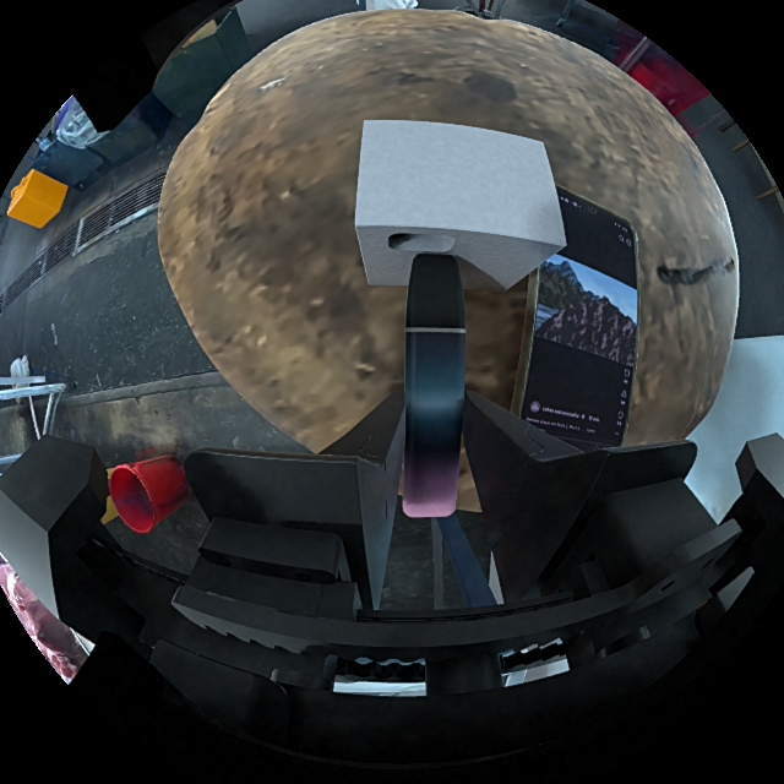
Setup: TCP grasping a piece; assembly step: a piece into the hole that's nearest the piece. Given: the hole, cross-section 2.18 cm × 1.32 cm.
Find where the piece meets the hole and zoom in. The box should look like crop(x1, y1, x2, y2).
crop(220, 170, 550, 500)
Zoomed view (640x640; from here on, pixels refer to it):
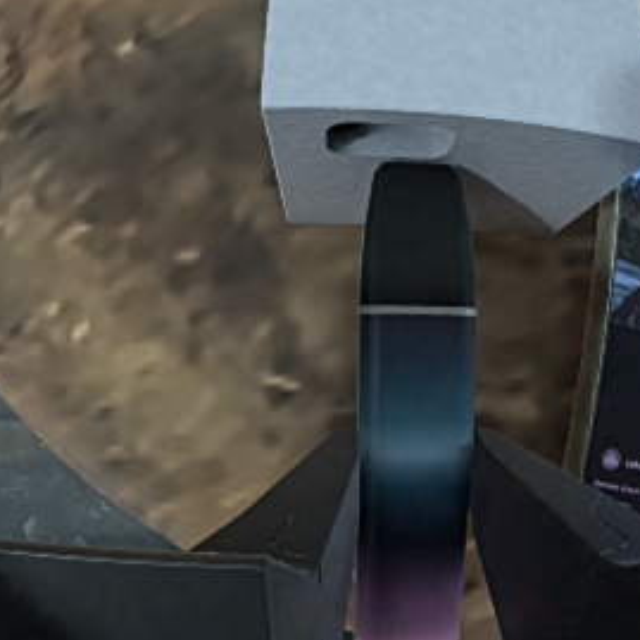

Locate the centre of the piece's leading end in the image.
(416, 165)

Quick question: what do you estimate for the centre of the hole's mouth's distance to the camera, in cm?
10.4 cm

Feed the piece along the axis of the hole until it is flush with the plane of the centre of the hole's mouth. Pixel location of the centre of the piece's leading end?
(416, 161)

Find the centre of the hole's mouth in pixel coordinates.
(389, 140)

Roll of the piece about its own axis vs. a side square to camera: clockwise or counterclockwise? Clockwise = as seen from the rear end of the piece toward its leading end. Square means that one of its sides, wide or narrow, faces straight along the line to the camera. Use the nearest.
clockwise

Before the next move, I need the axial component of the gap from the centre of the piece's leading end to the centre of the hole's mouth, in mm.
0.8

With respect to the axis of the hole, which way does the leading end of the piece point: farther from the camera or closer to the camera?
closer

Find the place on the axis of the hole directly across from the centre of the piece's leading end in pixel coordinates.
(389, 145)

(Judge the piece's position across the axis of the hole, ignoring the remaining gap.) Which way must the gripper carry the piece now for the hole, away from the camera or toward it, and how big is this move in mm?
Toward the camera, 9.0 mm.

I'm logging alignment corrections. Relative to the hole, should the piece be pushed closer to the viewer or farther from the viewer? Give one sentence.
It should be pushed closer to the viewer.

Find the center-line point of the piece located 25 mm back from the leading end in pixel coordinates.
(416, 298)
